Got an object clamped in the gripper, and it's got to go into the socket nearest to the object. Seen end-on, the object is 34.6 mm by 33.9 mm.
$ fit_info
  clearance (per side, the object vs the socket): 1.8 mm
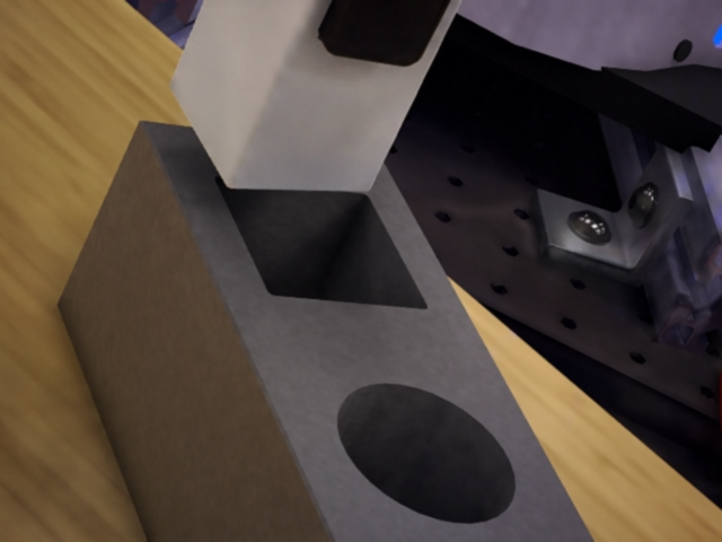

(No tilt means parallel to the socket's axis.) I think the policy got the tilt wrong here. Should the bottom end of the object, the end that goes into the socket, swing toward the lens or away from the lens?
toward
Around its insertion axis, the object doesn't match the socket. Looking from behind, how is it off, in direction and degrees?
Counter-clockwise by 5°
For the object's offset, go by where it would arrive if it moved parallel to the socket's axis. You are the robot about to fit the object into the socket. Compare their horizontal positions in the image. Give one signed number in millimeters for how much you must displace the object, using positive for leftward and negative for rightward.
-19.4 mm
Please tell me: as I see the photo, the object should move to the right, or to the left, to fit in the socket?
To the right
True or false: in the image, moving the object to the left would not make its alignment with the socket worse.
False
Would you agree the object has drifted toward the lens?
No
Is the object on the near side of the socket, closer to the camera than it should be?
No
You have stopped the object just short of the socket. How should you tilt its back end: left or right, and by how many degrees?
Right, 2°
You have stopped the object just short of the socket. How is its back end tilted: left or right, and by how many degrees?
Left, 2°
